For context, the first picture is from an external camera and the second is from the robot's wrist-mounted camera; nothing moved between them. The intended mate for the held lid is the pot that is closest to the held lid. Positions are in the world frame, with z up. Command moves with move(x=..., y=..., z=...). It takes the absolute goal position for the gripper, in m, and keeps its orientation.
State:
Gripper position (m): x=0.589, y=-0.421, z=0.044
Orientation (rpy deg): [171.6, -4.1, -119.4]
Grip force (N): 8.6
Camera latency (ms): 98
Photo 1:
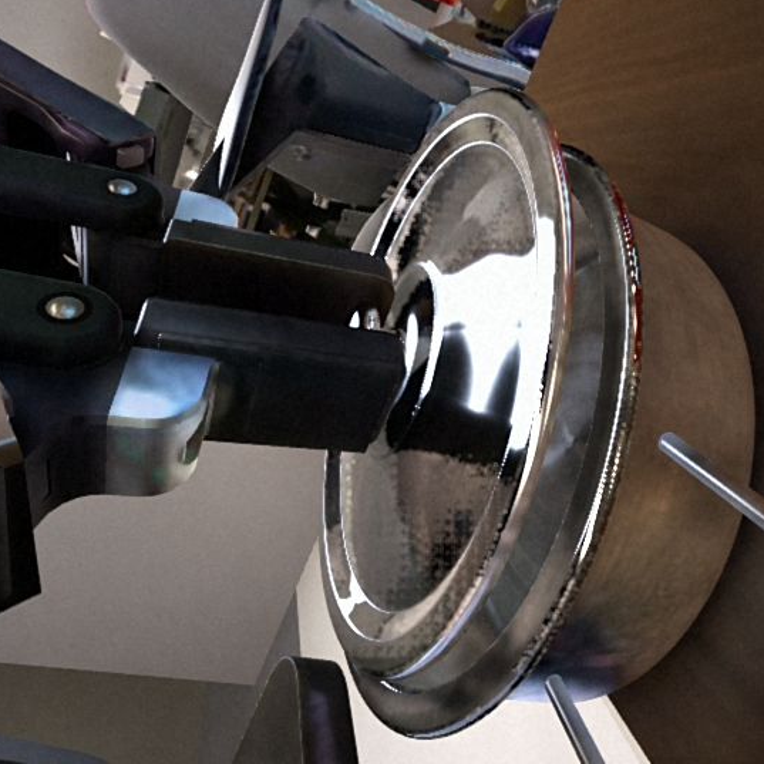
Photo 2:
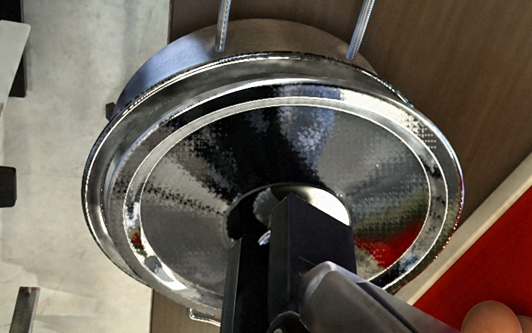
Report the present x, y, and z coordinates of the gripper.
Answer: x=0.589, y=-0.421, z=0.044

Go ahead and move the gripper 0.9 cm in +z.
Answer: move(x=0.589, y=-0.421, z=0.053)

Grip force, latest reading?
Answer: 8.6 N
